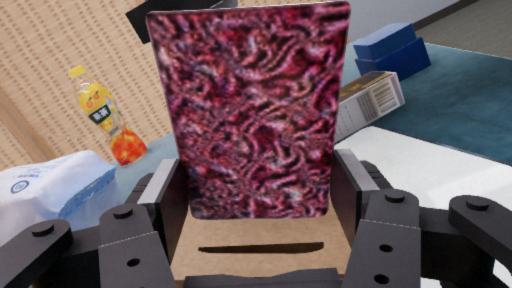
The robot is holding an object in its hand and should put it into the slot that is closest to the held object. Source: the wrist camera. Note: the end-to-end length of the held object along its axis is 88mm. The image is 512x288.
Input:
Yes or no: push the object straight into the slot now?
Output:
No. Tilt the object's rear end 8° farther from the camera, pivoting on its leading end. Shift the object 8.7 mm farther from the camera. Then slide it straight in.

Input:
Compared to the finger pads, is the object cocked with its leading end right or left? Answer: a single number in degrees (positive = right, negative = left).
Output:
0

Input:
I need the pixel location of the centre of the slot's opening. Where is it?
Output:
(261, 249)

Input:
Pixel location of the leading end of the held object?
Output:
(259, 218)

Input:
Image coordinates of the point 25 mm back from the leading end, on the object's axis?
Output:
(257, 174)

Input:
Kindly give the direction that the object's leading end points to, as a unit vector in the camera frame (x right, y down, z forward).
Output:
[0.04, 0.77, 0.63]

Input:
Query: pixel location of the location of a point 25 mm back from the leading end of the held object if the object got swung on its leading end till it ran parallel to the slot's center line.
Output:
(256, 168)

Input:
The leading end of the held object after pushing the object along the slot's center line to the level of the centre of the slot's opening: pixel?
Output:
(262, 264)

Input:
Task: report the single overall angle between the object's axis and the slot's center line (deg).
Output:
8
